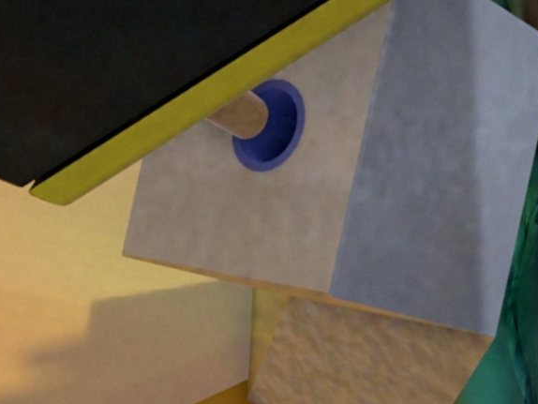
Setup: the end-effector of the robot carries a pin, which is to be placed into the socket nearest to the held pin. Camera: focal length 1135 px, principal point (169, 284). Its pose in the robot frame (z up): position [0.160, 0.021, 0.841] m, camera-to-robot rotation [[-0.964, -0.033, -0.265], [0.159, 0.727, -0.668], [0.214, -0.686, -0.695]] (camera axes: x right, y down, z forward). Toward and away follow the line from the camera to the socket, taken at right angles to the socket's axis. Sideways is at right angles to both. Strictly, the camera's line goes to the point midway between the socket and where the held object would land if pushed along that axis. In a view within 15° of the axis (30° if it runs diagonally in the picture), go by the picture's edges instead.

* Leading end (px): (250, 119)
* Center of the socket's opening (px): (267, 125)
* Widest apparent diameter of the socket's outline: 77 px
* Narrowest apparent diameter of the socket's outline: 55 px
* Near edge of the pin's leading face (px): (268, 126)
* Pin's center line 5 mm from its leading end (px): (231, 107)
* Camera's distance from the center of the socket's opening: 14.8 cm
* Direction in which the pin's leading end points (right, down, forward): [0.52, 0.17, 0.84]
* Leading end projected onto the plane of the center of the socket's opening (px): (267, 125)
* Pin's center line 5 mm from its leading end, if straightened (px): (224, 108)
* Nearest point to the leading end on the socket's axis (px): (250, 118)
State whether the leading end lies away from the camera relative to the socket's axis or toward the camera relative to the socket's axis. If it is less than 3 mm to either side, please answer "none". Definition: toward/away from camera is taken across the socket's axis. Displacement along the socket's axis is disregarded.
none
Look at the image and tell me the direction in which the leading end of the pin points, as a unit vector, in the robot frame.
[-0.73, -0.35, -0.59]
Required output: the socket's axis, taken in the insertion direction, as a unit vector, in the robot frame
[-0.87, -0.24, -0.44]
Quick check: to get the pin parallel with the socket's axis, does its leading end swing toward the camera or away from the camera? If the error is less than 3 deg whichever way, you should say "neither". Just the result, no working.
Toward
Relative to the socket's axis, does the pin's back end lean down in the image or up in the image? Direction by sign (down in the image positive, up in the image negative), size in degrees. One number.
-6
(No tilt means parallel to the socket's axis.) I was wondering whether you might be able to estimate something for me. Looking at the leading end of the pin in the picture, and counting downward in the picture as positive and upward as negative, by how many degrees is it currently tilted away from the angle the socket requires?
+6°
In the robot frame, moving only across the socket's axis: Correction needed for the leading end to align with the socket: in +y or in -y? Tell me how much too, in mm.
0 mm
